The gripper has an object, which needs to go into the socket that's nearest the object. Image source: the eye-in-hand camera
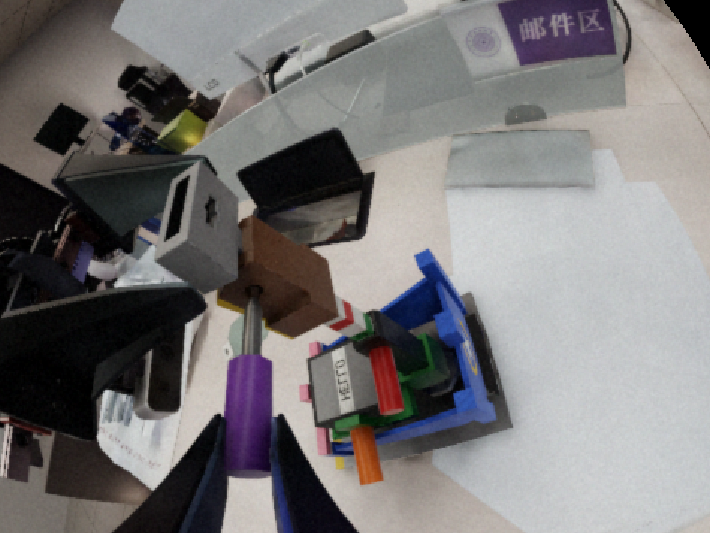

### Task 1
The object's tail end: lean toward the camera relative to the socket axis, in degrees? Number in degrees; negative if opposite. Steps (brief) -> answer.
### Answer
If it were straight, the object would be seen about 56° from end-on
It's seen about 50° from end-on
Its tail end leans 56 - 50 = 6° toward the camera, so its leading end points away from the camera
Answer: 6
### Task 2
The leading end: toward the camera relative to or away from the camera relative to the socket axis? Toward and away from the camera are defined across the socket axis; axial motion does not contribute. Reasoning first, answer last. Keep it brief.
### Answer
Leading end at (253, 299), socket at (254, 292)
Gap along the axis ≈ 1.1 mm
Pushed straight in, it lands at (253, 297)
Its miss has a component of 5.0 px away from the camera
Scale that way ≈ 1.44 px/mm
Offset = 5.0 / 1.44 = 3.5 mm
Answer: Away
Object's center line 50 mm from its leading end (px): (248, 419)
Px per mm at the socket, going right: 2.6
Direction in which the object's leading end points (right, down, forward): [-0.01, -0.78, 0.63]
